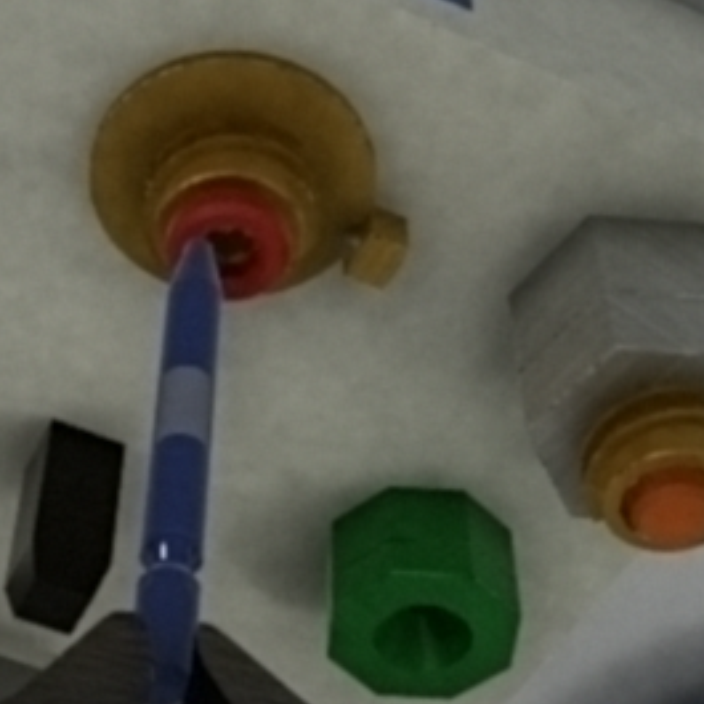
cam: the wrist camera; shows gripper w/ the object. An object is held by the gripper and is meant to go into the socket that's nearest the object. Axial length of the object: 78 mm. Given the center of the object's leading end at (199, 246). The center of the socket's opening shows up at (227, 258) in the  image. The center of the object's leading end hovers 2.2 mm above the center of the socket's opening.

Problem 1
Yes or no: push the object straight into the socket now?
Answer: No. Tilt the object's rear end 4 degrees towards the camera, pivoting on its leading end. Move the object 4.2 mm right and 3.4 mm away from the camera. Then slide it straight in.
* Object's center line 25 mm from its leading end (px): (188, 368)
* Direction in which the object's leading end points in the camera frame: [0.07, -0.68, 0.73]
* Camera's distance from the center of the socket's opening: 26.2 cm
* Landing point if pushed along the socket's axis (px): (199, 237)
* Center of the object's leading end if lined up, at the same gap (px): (226, 267)
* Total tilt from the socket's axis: 4 degrees
